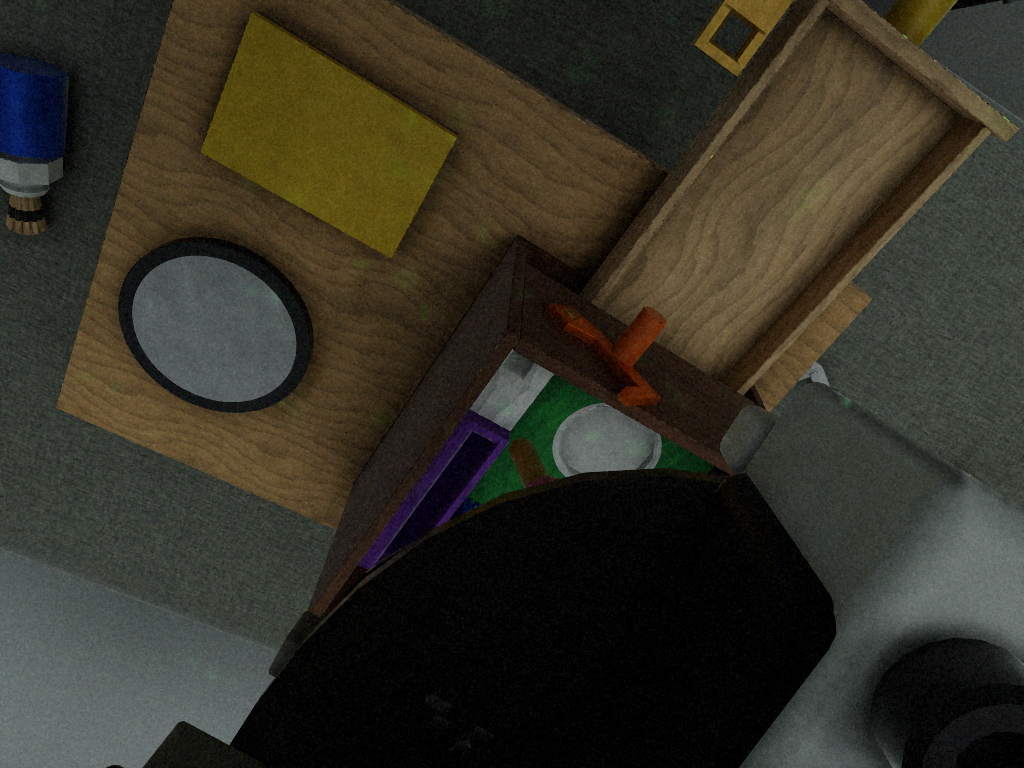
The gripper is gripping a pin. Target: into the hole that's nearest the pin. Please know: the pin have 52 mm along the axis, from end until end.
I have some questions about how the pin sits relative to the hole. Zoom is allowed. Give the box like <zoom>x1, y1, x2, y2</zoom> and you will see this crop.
<zoom>370, 230, 640, 500</zoom>
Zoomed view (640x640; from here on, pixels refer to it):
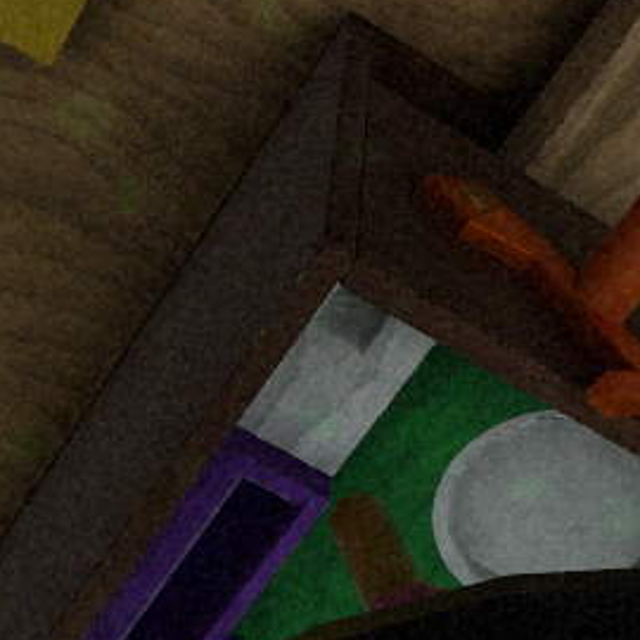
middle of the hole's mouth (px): x=350, y=315
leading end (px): x=352, y=507
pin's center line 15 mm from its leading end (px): x=381, y=569
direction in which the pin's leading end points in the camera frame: [-0.19, -0.34, 0.92]
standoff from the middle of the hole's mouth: 52.7 mm
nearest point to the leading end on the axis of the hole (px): x=333, y=548
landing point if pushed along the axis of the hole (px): x=366, y=280
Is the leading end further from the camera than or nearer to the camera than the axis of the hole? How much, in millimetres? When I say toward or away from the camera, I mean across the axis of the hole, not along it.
5.6 mm nearer
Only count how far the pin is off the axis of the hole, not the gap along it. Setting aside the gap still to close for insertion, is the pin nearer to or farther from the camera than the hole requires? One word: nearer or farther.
nearer
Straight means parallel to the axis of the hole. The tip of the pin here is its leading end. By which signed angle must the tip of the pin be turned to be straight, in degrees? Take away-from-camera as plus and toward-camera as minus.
-11°
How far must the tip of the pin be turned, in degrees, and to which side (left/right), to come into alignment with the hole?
13 degrees, right
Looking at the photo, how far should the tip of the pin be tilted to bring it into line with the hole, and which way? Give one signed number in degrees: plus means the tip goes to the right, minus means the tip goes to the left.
13°
